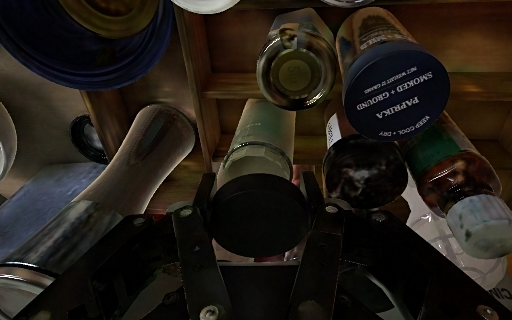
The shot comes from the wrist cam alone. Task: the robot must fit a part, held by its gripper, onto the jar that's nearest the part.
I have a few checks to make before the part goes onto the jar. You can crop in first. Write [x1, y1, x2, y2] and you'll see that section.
[160, 90, 380, 310]
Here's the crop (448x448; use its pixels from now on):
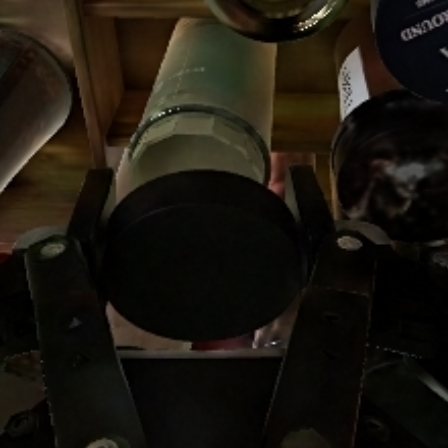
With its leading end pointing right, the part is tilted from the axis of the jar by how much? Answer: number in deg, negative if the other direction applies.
-7.9
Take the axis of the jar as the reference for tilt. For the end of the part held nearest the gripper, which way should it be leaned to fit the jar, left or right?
left
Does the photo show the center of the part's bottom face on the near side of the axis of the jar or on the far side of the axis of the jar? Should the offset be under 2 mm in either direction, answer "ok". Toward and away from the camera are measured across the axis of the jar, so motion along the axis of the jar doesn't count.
near side
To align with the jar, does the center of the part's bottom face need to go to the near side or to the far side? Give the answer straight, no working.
far side
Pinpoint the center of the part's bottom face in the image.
[201, 244]
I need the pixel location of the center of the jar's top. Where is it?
[194, 185]
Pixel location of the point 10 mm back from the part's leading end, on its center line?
[201, 274]
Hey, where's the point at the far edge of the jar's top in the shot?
[185, 234]
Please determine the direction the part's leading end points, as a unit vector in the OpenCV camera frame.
[-0.01, -0.59, 0.81]
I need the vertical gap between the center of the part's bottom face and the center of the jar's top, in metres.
0.040 m
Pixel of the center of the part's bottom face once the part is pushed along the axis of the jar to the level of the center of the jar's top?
[217, 154]
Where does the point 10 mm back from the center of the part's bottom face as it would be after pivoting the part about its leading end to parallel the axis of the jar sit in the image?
[196, 273]
